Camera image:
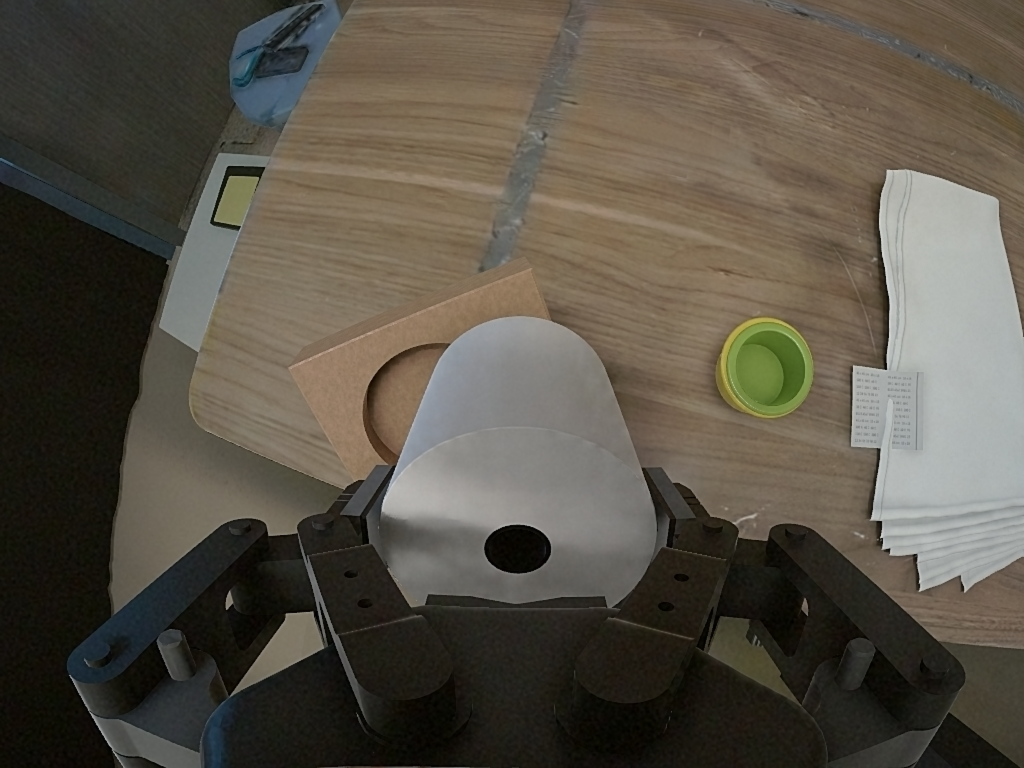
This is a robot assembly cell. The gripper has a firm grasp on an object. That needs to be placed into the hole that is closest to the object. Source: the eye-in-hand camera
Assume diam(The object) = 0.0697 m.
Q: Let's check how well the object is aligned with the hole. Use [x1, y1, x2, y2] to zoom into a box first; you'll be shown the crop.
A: [330, 110, 810, 590]
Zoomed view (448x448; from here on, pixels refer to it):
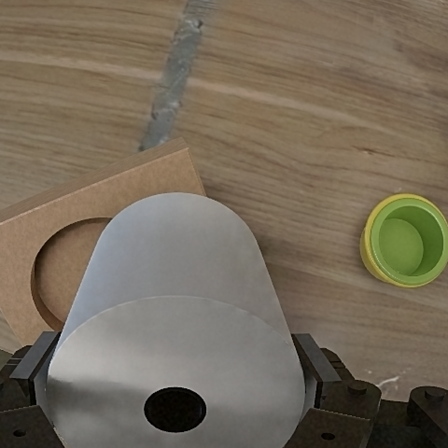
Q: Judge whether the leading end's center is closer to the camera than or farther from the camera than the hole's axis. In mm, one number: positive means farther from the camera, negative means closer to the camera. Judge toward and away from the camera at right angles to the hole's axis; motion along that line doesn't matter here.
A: -17.9
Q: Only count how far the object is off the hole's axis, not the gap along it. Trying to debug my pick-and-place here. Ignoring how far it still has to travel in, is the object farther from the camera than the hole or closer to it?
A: Closer
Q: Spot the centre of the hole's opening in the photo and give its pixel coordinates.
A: (103, 287)
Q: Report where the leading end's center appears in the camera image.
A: (177, 274)
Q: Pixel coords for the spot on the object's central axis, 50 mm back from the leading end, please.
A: (176, 345)
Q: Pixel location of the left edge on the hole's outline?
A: (31, 293)
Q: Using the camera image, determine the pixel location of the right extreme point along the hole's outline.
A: (177, 281)
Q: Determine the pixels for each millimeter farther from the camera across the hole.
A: 1.9
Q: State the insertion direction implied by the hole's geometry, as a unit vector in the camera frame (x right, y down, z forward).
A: [-0.10, -0.41, 0.91]
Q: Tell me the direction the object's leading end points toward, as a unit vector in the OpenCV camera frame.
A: [0.02, -0.41, 0.91]
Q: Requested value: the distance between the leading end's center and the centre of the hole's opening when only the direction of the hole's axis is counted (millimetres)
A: 28.0 mm
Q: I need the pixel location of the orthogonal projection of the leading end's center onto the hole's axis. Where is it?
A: (102, 318)
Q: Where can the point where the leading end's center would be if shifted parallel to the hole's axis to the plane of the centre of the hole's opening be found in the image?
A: (170, 247)
